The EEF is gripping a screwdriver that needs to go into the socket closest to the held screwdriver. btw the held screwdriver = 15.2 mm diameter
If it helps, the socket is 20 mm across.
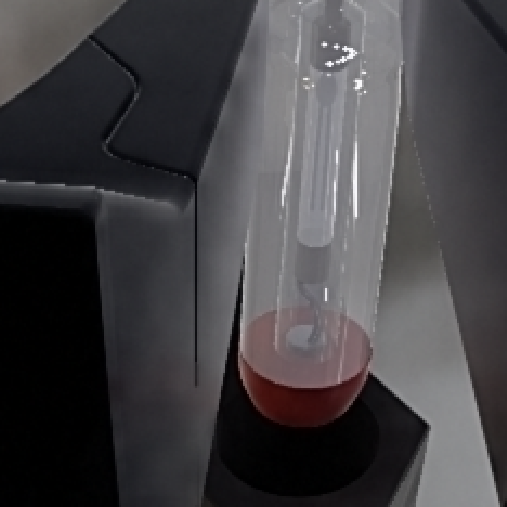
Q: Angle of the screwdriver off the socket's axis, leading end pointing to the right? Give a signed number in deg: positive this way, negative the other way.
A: -0.8
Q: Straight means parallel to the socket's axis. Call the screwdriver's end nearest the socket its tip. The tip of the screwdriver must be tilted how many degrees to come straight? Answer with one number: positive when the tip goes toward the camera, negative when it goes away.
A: -5.3°
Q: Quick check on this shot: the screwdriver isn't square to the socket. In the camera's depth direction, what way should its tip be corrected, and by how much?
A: Away from the camera, 5.3°
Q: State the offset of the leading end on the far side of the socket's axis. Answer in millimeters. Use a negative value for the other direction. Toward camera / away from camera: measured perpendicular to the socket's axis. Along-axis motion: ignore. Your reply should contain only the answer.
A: 0.5
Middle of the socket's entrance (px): (297,434)
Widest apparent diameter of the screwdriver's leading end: 106 px
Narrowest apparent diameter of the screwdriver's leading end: 69 px
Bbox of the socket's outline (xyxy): [213, 376, 379, 497]
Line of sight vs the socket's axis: 38.9 degrees
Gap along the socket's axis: 6.9 mm
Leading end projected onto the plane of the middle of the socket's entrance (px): (298,431)
